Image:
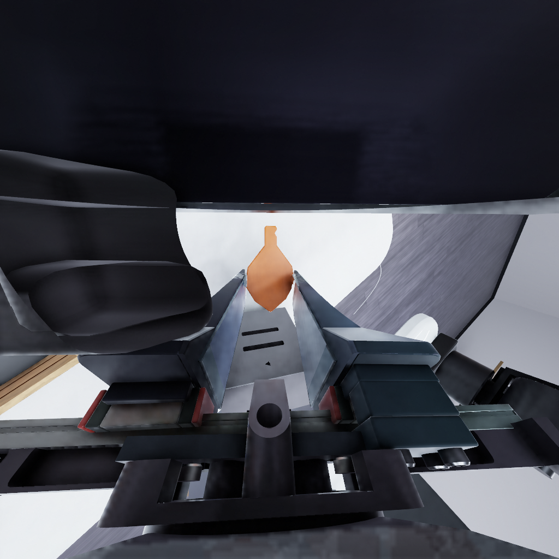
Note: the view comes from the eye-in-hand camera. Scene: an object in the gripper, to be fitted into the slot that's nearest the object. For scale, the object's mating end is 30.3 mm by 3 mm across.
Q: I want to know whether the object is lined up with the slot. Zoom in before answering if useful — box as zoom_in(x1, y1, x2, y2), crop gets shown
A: zoom_in(170, 230, 350, 410)
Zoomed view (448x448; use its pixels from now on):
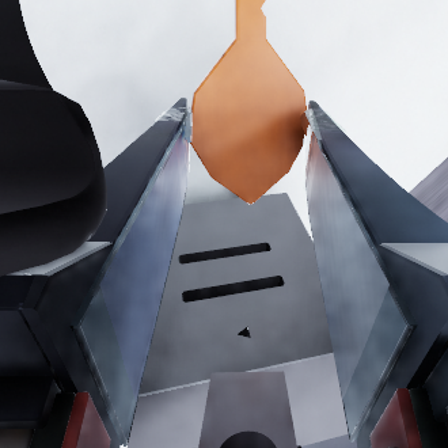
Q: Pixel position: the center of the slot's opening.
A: [234, 288]
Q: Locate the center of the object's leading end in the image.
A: [250, 203]
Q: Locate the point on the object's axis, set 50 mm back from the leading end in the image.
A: [250, 20]
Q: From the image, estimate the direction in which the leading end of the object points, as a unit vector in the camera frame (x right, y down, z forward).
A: [-0.01, 0.98, 0.19]
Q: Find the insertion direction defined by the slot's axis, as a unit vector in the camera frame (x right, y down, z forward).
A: [-0.03, 0.92, 0.40]
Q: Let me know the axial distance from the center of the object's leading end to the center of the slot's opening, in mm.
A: 33 mm
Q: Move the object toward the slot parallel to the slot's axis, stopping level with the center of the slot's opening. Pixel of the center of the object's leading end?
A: [249, 292]
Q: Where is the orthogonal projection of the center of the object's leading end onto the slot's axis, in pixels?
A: [233, 200]
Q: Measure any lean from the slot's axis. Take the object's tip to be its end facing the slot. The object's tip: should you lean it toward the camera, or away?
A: away
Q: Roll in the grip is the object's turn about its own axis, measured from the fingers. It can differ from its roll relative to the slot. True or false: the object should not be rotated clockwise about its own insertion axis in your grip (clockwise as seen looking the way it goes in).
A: False
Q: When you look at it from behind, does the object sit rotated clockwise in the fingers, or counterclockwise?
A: counterclockwise
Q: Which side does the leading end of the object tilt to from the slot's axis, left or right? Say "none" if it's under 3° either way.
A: none
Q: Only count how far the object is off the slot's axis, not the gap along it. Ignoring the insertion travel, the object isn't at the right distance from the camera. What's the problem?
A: It's too close to the camera.
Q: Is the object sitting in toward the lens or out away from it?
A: in
